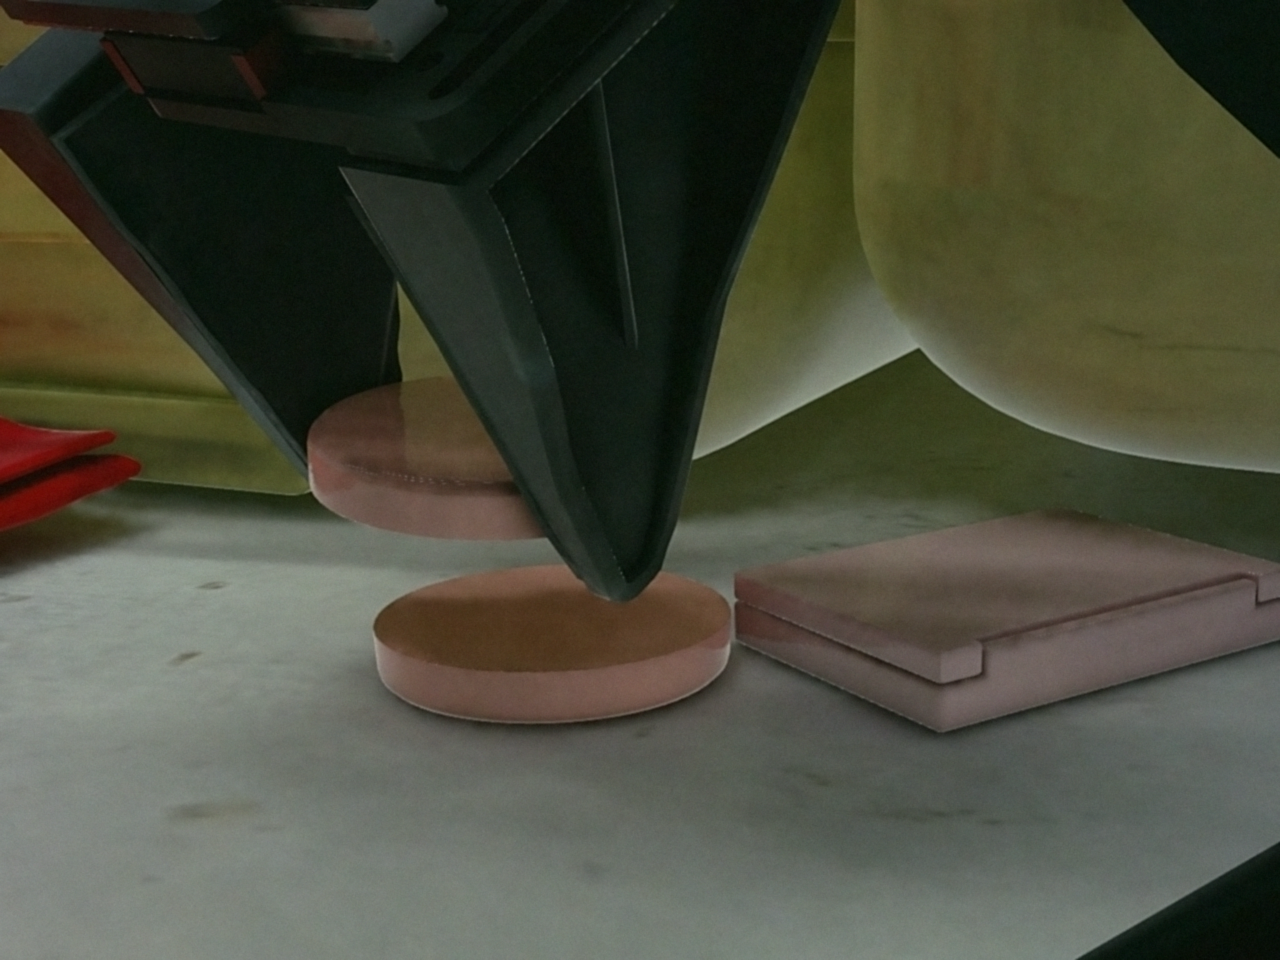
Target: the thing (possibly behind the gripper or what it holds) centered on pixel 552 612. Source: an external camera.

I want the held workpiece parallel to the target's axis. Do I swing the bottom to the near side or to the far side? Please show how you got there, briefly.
If it were straight, the held workpiece would be seen about 77° from end-on
It's seen about 71° from end-on
Its rear end leans 77 - 71 = 6° to the near side, so its bottom points to the far side
Answer: near side
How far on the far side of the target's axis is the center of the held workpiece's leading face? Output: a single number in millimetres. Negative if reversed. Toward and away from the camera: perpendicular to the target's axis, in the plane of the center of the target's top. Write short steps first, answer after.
Bottom at (499, 473), target at (552, 612)
Gap along the axis ≈ 24.6 mm
Pushed straight on, it lands at (506, 628)
Its miss has a component of 13.4 px to the near side
Scale that way ≈ 1.91 px/mm
Offset = 13.4 / 1.91 = 7.0 mm
Answer: -7.0
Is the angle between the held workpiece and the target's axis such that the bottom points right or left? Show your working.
Bottom at (499, 473)
10 mm back along its center line: (498, 410)
If it were straight, that would be at (496, 408)
The difference has a component of 1.9 px right
At about 6.69 px/mm, that's 1.9 / 6.69 = 0.3 mm
Its rear end leans asin(0.3 / 10) = 2° that way, so its bottom points left
Answer: left
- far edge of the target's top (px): (548, 564)
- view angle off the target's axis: 73°
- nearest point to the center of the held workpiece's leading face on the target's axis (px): (546, 461)
